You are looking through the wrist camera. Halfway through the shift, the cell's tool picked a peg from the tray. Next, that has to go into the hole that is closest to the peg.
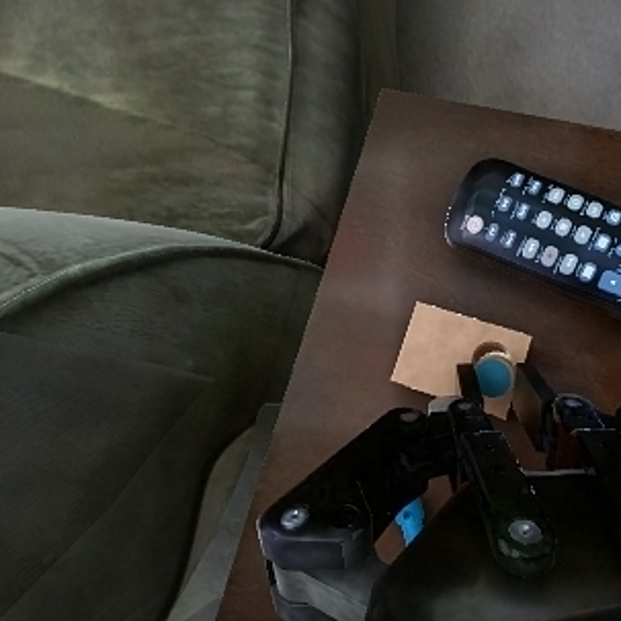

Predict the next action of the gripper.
Swing the peg's top 5 deg right and 12 deg up in the image, pivoting on its bottom. Shift the peg 2.1 mm left and 5.7 mm up in the image. Then slide it straight in.
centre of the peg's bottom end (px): (495,371)
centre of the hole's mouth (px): (490,360)
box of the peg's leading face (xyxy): [476, 351, 515, 390]
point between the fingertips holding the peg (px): (492,384)
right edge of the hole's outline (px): (510,360)
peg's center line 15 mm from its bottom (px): (494,375)
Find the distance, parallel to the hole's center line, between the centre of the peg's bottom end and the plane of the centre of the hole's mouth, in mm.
Can't tell exactly when looking along the axis: roughly 0 to 9 mm. A side view would settle it.
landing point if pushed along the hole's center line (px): (495,372)
